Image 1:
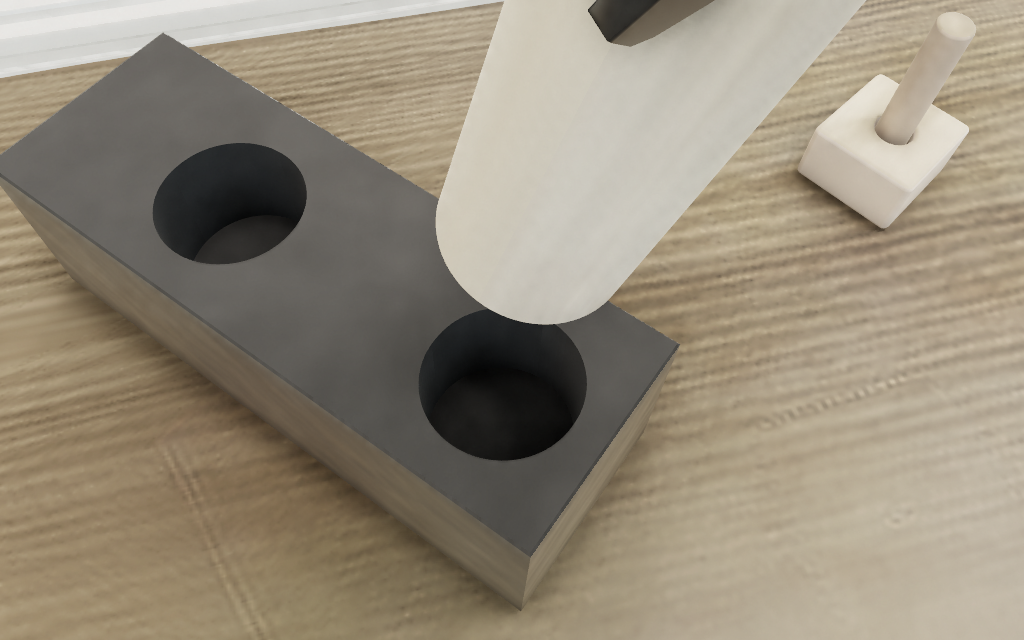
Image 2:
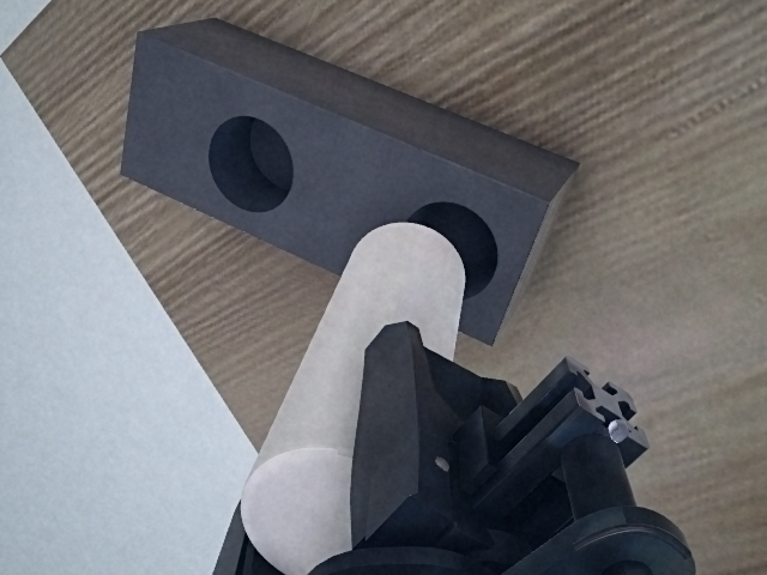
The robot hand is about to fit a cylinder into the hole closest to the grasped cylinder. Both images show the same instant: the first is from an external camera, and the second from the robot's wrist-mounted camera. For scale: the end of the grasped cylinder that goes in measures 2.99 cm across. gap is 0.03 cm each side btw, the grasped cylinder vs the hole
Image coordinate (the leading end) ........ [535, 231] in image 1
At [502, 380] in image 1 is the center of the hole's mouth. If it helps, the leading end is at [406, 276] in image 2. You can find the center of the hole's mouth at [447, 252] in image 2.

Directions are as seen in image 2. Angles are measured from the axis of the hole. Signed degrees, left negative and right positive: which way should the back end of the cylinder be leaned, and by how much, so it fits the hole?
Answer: -14°
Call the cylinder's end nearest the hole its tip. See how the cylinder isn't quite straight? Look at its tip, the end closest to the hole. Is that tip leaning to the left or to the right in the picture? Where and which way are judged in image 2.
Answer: Left
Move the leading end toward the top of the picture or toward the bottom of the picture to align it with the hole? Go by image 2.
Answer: down
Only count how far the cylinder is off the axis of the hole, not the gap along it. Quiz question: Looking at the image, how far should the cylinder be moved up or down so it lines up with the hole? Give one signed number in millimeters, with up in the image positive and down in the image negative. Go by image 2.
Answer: -7.2 mm
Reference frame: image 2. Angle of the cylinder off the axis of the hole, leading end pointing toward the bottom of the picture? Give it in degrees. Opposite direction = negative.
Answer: -4
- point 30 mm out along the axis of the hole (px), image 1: [506, 293]
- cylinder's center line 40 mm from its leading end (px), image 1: [631, 58]
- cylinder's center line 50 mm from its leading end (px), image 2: [372, 387]
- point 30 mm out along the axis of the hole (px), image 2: [410, 290]
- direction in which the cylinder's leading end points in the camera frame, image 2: [0.16, -0.45, 0.88]
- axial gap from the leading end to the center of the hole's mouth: 37.5 mm
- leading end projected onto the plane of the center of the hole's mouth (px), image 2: [453, 229]
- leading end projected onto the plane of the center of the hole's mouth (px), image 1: [524, 350]
